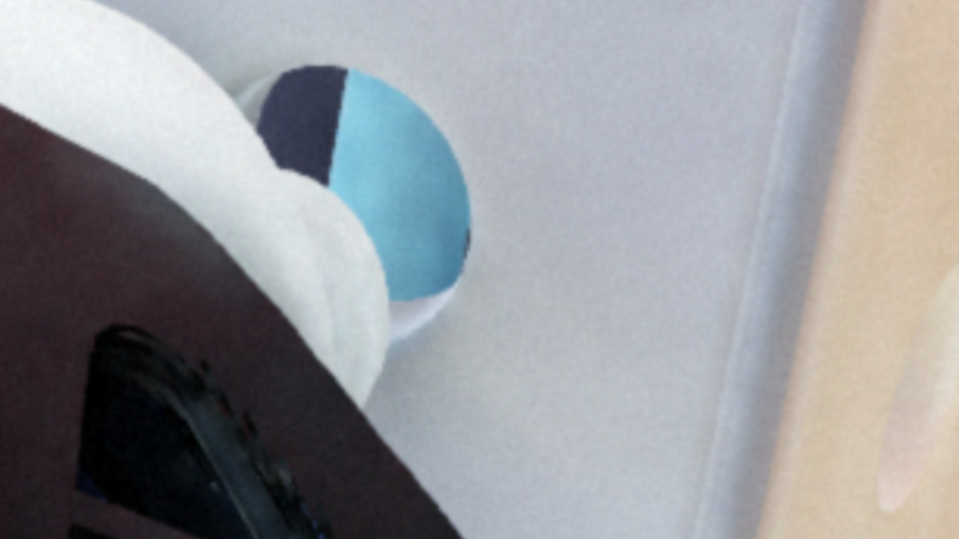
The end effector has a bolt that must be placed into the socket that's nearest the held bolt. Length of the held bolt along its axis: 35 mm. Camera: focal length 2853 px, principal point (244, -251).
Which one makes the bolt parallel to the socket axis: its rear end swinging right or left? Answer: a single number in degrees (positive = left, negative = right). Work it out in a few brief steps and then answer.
Leading end at (288, 304)
10 mm back along its center line: (179, 325)
If it were straight, that would be at (211, 367)
The difference has a component of 35.0 px left
At about 19.18 px/mm, that's 35.0 / 19.18 = 1.8 mm
Its rear end leans asin(1.8 / 10) = 10° that way, so its leading end points right
Answer: -10

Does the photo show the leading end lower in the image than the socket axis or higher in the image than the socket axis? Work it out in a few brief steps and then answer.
Leading end at (288, 304), socket at (328, 211)
Gap along the axis ≈ 5.8 mm
Pushed straight in, it lands at (328, 271)
Its miss has a component of 60.7 px down in the image
Scale that way ≈ 18.19 px/mm
Offset = 60.7 / 18.19 = 3.3 mm
Answer: Lower

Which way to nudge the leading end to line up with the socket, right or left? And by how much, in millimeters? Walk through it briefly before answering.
Leading end at (288, 304), socket at (328, 211)
Gap along the axis ≈ 5.8 mm
Pushed straight in, it lands at (328, 271)
Its miss has a component of 0.2 px left
Scale that way ≈ 17.73 px/mm
Offset = 0.2 / 17.73 = 0.0 mm
Answer: 0.0 mm

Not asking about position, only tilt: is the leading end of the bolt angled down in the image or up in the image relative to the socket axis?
Down
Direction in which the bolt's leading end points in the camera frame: [0.54, 0.06, 0.84]
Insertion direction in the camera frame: [0.38, -0.13, 0.92]
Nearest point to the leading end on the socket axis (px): (288, 241)
